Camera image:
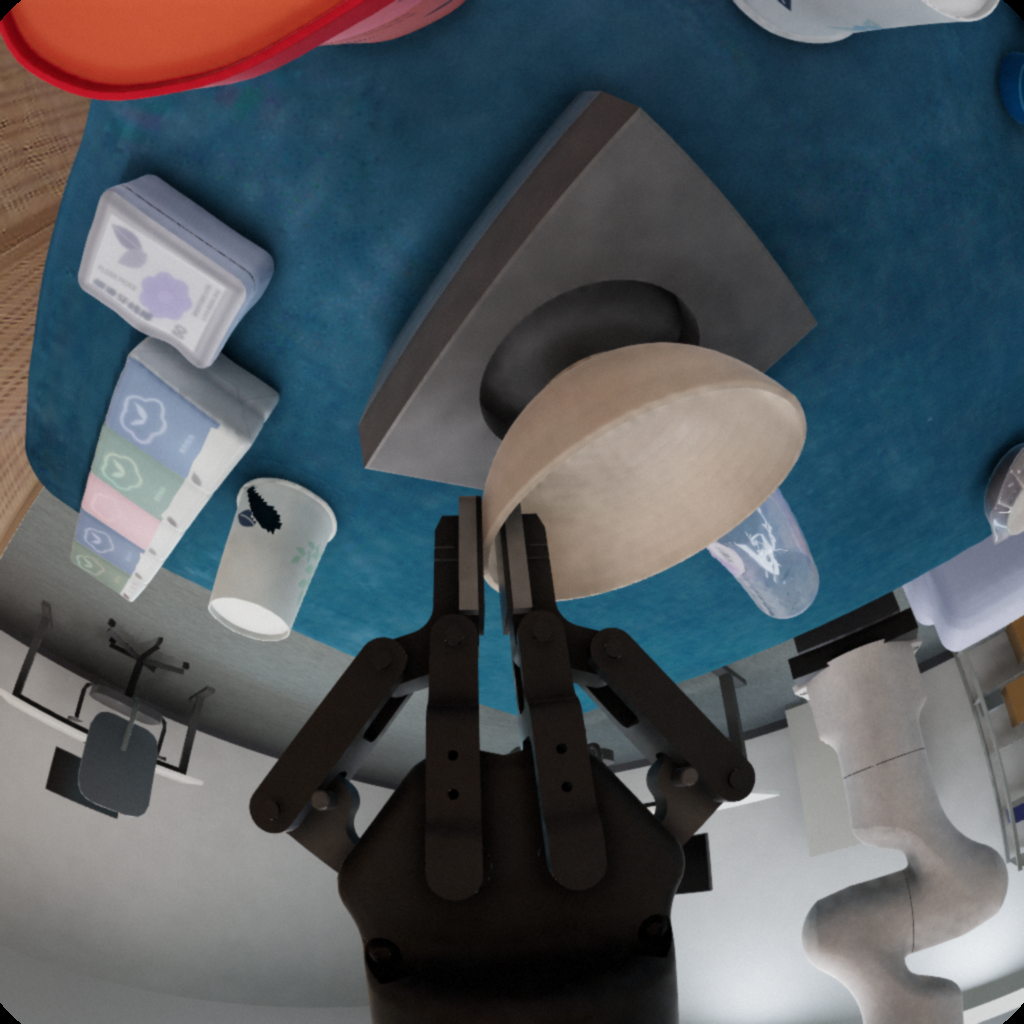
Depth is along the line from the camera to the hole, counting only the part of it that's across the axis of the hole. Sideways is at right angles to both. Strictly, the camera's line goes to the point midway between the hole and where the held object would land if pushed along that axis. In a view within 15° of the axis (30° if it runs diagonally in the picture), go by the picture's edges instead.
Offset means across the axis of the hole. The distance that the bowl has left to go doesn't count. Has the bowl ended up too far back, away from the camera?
Yes
